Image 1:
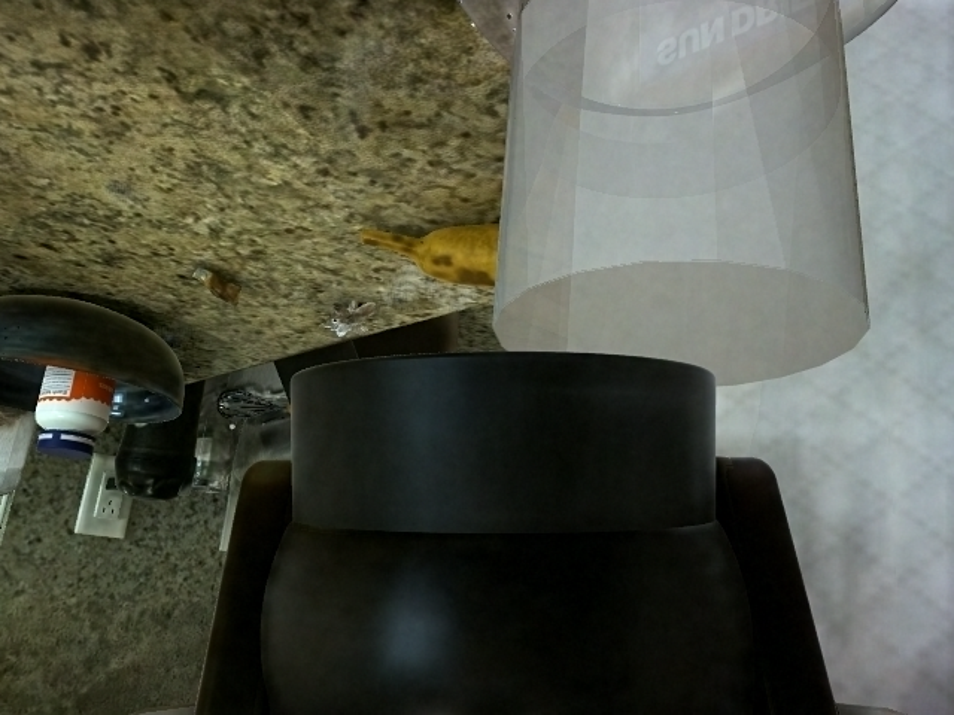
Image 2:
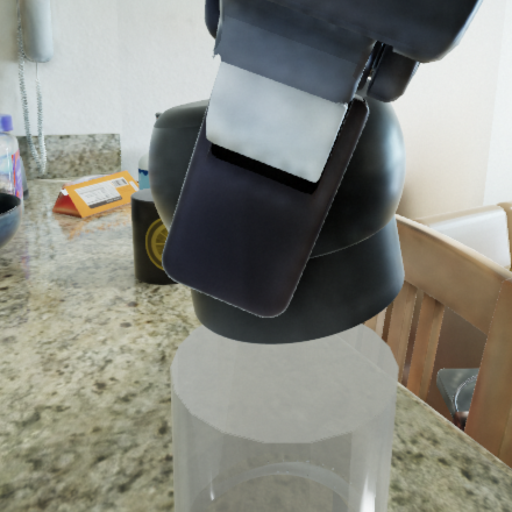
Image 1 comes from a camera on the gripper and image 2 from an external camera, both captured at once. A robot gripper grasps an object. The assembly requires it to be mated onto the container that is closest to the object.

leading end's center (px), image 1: (501, 381)
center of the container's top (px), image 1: (670, 338)
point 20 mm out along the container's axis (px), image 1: (671, 510)
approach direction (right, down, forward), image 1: [0.08, -0.95, 0.31]
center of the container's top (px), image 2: (285, 356)
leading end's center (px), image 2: (298, 280)
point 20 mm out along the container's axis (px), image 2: (288, 255)
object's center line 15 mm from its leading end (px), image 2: (287, 219)
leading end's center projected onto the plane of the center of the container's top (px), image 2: (297, 306)
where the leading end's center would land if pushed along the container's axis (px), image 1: (504, 329)
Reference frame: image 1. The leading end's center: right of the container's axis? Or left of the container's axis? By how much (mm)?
19.4 mm left
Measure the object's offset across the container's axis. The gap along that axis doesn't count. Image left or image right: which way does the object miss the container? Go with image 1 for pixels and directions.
Image left
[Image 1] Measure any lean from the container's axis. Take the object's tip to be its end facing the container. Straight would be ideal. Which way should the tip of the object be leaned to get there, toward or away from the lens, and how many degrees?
Away from the lens, 10°
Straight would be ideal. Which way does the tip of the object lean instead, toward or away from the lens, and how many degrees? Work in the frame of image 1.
Toward the lens, 10°
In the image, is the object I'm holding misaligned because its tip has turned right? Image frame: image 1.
No
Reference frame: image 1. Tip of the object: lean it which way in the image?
Right
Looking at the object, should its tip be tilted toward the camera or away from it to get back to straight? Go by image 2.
toward
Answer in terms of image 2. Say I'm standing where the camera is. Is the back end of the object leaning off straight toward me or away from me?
Toward
